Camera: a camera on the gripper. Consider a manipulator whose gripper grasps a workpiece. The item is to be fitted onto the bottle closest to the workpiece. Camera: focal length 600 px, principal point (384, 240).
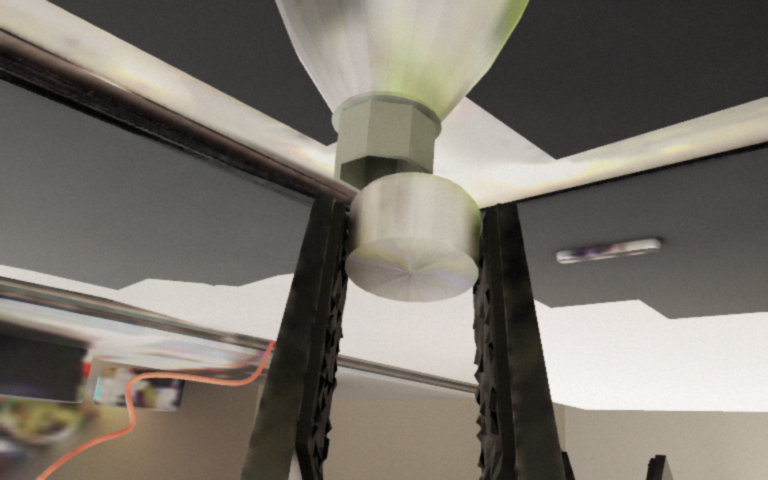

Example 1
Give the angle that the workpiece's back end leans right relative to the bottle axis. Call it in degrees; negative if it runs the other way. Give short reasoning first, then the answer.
Leading end at (415, 208)
10 mm back along its center line: (412, 246)
If it were straight, that would be at (412, 251)
The difference has a component of 0.3 px left
At about 4.63 px/mm, that's 0.3 / 4.63 = 0.1 mm
Its back end leans asin(0.1 / 10) = 1° that way, so its leading end points right
Answer: -1
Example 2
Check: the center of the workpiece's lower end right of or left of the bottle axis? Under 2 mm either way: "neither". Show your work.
Leading end at (415, 208), bottle at (382, 176)
Gap along the axis ≈ 7.4 mm
Pushed straight on, it lands at (417, 178)
Its miss has a component of 34.7 px right
Scale that way ≈ 4.4 px/mm
Offset = 34.7 / 4.4 = 7.9 mm
Answer: right
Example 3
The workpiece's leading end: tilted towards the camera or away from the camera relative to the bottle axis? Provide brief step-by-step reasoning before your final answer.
Leading end at (415, 208)
10 mm back along its center line: (412, 246)
If it were straight, that would be at (412, 251)
The difference has a component of 3.2 px towards the camera
At about 1.5 px/mm, that's 3.2 / 1.5 = 2.1 mm
Its back end leans asin(2.1 / 10) = 12° that way, so its leading end points away from the camera
Answer: away
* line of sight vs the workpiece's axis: 55 deg
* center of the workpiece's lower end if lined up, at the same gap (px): (380, 206)
